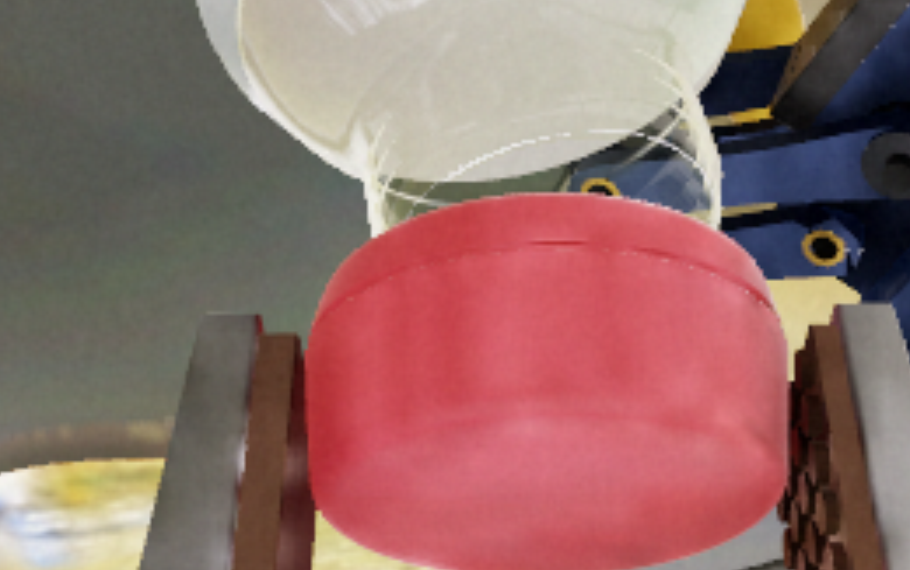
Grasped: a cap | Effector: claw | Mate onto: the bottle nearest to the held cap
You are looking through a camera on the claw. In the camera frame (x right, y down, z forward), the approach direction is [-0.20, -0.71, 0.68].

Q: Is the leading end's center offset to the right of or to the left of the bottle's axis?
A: Left
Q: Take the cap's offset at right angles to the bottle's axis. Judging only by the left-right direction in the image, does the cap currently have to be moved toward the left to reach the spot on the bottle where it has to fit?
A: No
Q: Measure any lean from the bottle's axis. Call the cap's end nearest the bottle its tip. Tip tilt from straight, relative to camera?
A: 6° toward the camera.
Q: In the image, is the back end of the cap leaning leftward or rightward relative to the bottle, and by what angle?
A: Leftward, 10°
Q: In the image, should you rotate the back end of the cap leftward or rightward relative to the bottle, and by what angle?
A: Rightward, 10°
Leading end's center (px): (545, 300)
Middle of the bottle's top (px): (557, 242)
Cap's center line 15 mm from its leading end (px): (550, 471)
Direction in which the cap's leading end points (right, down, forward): [-0.03, -0.80, 0.60]
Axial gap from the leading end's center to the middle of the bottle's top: 5.6 mm
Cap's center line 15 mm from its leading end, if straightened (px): (582, 457)
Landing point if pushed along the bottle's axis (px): (532, 247)
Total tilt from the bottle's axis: 12°
